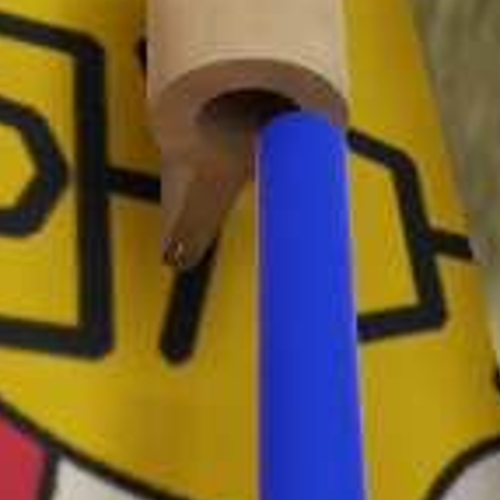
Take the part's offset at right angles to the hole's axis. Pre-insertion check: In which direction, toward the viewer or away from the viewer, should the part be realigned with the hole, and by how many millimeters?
Away from the viewer, 1.8 mm

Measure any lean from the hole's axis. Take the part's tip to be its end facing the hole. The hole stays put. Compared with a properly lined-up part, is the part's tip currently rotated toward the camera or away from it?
The tip is rotated 5° away from the camera.

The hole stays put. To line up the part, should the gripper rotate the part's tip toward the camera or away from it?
Rotate the tip 5° toward the camera.

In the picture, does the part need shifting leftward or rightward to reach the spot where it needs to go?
It needs shifting leftward.
